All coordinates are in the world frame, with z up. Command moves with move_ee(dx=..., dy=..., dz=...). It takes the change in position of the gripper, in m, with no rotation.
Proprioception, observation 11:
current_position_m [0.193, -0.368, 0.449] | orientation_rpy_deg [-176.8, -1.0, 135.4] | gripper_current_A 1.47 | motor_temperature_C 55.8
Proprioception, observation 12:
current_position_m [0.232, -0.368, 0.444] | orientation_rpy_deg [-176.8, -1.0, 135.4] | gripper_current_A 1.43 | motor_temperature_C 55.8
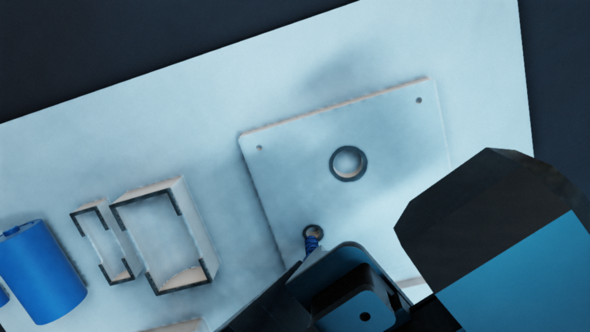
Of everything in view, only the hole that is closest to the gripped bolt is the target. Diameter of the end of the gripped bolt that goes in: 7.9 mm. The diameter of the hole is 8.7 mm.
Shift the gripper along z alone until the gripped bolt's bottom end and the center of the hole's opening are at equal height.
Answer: move_ee(dx=0.000, dy=0.000, dz=-0.006)
